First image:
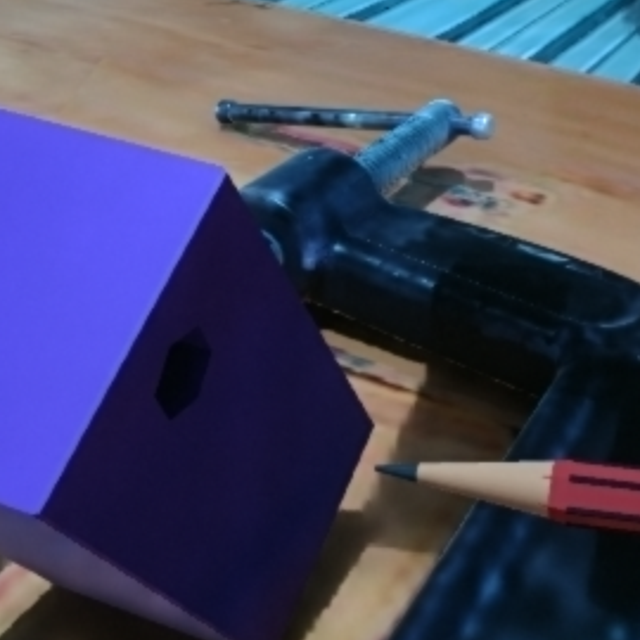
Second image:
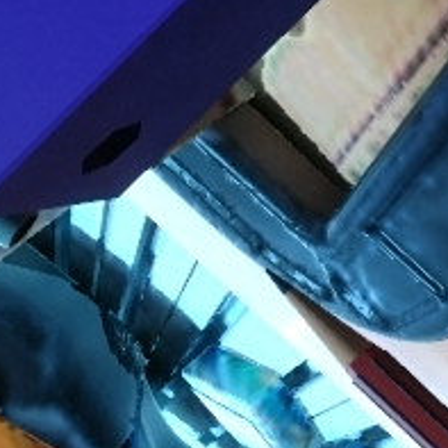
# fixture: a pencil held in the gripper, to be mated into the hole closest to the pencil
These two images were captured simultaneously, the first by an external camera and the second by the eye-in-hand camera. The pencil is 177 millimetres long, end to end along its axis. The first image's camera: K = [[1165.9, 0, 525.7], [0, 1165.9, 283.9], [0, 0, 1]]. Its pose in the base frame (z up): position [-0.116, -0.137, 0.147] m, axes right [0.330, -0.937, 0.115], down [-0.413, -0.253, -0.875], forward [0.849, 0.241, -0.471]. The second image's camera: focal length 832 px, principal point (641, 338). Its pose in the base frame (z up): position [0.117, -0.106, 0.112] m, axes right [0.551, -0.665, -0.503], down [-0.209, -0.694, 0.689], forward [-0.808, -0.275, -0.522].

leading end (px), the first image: (375, 467)
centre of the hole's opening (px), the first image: (184, 372)
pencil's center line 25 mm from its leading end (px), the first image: (596, 495)
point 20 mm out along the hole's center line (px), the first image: (336, 420)
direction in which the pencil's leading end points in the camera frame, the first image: [-0.99, -0.10, 0.12]
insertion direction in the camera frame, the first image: [-0.94, -0.25, 0.24]
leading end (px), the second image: (266, 269)
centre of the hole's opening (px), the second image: (112, 148)
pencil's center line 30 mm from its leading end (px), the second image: (406, 400)
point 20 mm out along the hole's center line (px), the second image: (222, 248)
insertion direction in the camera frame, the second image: [-0.67, -0.69, -0.27]
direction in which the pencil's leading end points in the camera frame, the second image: [-0.71, -0.70, -0.08]
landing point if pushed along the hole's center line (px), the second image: (127, 143)
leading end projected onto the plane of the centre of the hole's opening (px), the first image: (173, 403)
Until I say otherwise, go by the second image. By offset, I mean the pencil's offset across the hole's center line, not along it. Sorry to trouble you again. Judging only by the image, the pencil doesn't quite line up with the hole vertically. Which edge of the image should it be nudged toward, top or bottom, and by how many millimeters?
Bottom, 2 mm
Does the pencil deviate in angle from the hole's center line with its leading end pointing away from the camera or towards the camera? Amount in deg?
away, 11.6°
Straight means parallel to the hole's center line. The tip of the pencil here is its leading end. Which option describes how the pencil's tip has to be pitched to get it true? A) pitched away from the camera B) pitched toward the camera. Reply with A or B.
B
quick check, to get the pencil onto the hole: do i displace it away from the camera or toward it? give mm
toward the camera, 3 mm
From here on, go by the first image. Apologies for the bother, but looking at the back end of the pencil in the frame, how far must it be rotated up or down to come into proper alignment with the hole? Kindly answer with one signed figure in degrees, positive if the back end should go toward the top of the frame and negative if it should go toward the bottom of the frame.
-10.4°
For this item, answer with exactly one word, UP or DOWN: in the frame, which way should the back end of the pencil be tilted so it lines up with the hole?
DOWN
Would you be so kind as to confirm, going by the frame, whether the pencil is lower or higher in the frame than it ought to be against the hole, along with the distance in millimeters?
Lower, 4 mm
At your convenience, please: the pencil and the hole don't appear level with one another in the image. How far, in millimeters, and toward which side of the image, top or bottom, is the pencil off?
Toward the bottom, 4 mm
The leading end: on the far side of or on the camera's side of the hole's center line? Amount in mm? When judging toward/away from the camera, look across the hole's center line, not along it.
0 mm
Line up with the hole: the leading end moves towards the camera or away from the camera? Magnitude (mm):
0 mm
